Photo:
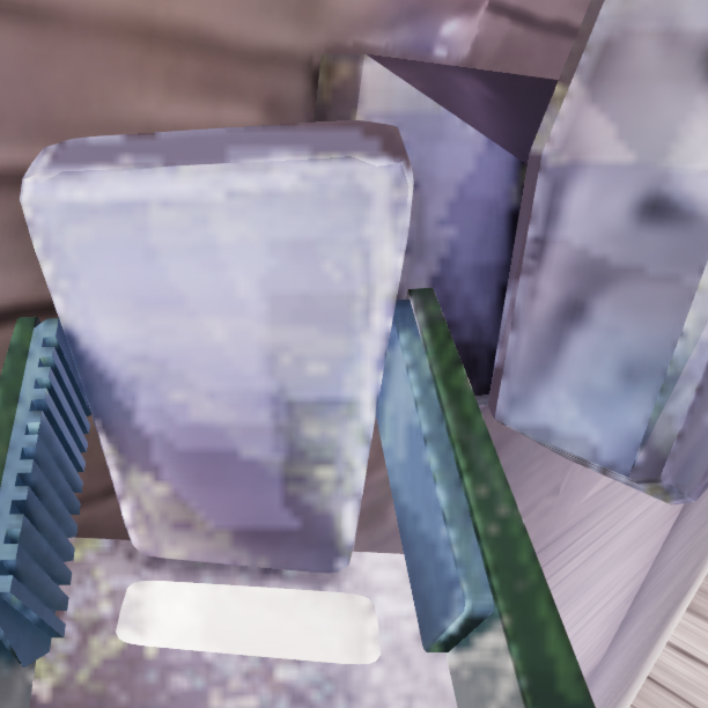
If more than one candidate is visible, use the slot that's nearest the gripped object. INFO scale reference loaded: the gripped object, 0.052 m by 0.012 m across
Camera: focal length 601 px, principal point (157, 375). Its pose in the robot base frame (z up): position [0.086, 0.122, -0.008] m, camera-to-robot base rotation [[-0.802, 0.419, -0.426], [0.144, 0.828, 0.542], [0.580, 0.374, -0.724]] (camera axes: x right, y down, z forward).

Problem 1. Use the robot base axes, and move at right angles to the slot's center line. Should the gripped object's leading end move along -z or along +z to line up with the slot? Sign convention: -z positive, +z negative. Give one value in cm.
-1.34
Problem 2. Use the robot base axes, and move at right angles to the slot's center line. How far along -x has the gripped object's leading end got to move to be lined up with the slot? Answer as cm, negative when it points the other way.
-1.12
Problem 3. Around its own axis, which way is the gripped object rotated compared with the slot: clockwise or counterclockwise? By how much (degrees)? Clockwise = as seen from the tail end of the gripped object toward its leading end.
clockwise, 1.1°
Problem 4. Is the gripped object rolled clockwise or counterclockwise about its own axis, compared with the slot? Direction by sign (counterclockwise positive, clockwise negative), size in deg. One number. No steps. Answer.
-1.1
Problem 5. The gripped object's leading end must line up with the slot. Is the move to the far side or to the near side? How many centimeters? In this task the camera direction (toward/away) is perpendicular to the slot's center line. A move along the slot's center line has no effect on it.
near side, 1.74 cm
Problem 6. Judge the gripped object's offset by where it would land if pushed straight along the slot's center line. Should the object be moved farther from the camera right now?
No
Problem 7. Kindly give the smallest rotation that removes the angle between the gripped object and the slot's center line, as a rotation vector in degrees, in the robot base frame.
[9, 0, -6]
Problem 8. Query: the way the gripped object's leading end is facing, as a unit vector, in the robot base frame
[-0.11, 0.98, -0.16]
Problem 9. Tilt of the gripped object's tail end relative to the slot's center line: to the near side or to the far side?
near side
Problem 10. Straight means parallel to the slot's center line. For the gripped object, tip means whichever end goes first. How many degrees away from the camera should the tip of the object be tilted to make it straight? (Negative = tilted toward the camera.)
-11.0°
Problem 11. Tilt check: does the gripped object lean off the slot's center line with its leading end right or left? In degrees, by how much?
left, 0.5°
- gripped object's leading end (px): (238, 544)
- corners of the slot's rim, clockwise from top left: (129, 578), (374, 594), (383, 668), (111, 642)
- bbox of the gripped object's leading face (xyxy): [137, 515, 343, 578]
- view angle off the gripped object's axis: 29.7°
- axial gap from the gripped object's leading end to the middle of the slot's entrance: 0.42 cm
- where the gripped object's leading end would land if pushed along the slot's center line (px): (239, 556)
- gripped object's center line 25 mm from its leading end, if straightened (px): (230, 468)
